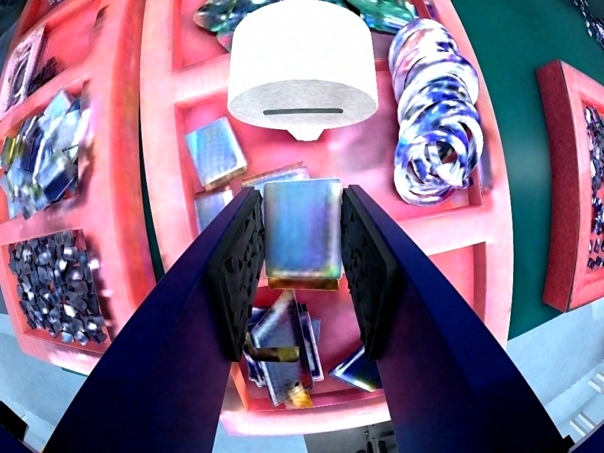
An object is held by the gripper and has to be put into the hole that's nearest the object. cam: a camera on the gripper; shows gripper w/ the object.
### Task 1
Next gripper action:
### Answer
Shift the object 3 mm farther from the camera. Then guide it straight in.

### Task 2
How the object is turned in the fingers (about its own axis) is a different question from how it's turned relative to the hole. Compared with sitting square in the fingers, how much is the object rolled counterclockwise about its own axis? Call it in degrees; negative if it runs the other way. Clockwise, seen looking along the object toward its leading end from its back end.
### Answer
2
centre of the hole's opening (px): (302, 111)
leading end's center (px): (302, 178)
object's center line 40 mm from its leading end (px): (304, 288)
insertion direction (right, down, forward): [-0.01, -1.00, -0.09]
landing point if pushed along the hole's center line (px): (302, 108)
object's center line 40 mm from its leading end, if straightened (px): (303, 288)
